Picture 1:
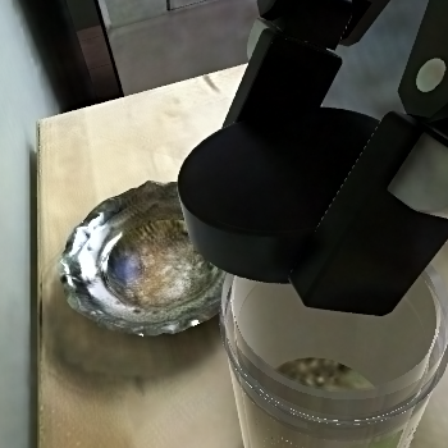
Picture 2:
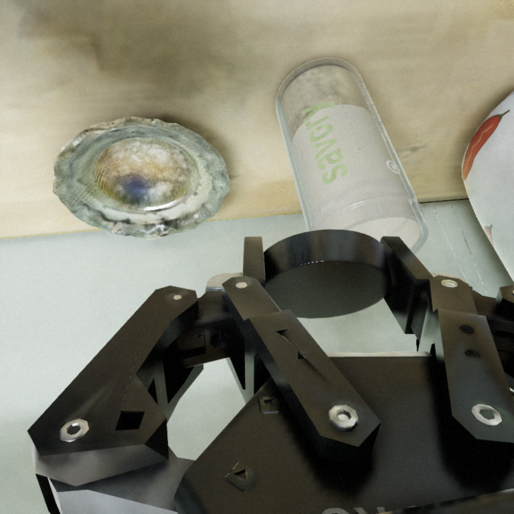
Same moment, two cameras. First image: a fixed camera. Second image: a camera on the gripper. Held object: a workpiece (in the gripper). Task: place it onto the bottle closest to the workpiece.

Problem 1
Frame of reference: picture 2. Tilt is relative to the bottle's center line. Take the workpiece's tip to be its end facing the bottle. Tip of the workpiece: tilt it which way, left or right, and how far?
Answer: 7° to the left
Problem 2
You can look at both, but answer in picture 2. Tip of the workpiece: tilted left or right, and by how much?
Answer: Right by 7°
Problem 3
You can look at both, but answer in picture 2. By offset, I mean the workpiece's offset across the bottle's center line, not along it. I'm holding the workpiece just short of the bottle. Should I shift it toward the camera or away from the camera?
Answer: I should shift it away from the camera.
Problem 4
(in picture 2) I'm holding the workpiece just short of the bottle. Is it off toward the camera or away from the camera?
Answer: It's off toward the camera.
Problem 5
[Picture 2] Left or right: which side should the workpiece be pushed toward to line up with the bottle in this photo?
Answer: right
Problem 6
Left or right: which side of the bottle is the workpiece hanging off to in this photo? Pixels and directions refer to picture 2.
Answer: left
